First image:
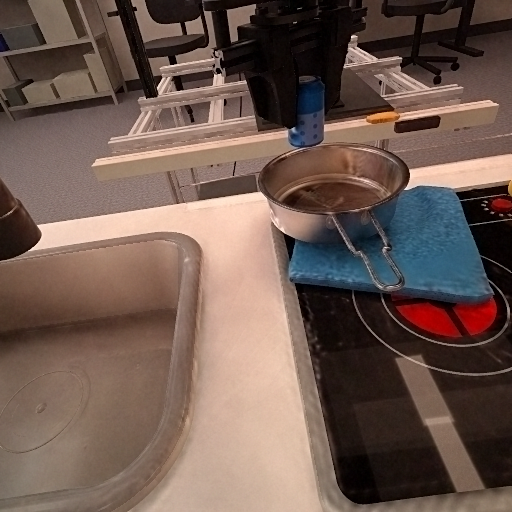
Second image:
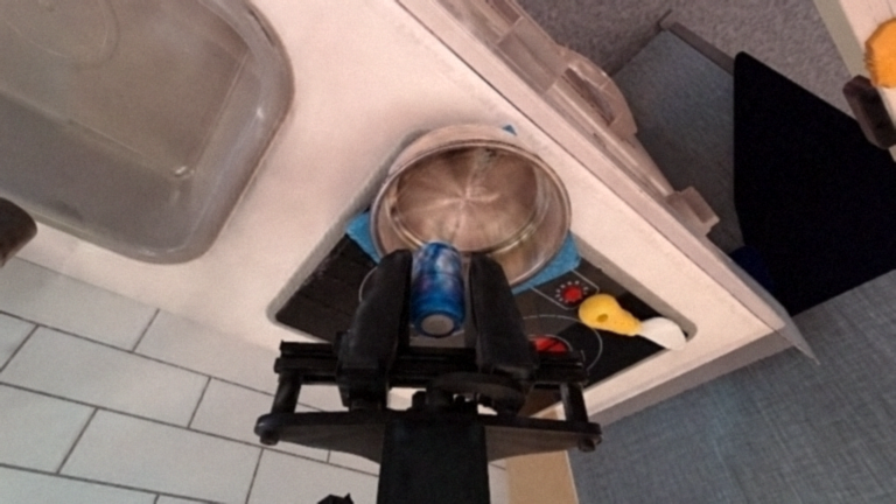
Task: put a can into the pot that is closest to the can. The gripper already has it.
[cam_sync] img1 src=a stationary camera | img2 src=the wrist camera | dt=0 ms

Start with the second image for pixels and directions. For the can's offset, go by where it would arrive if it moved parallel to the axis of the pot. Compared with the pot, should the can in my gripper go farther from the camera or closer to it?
It should go farther from the camera.
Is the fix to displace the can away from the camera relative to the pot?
Yes
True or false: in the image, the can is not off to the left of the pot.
False
